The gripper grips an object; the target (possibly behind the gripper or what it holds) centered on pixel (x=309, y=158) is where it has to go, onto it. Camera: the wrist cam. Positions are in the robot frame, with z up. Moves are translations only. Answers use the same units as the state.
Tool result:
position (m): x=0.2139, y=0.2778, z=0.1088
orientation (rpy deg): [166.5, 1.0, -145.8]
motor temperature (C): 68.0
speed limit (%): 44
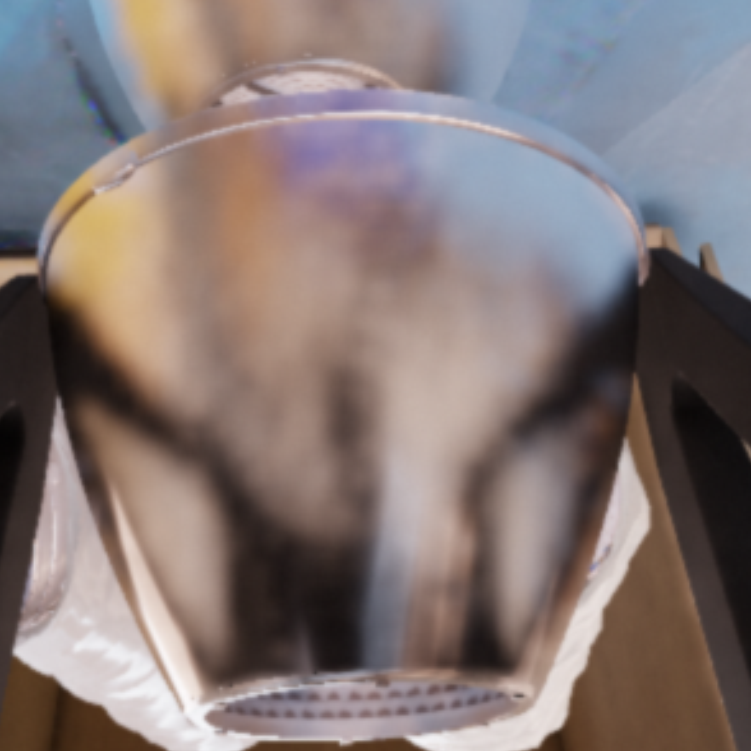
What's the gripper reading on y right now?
0.2778
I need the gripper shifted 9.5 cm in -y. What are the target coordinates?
x=0.2139, y=0.1828, z=0.1088
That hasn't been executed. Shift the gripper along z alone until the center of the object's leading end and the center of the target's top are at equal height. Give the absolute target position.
x=0.2139, y=0.2778, z=0.0981
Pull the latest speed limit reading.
44%
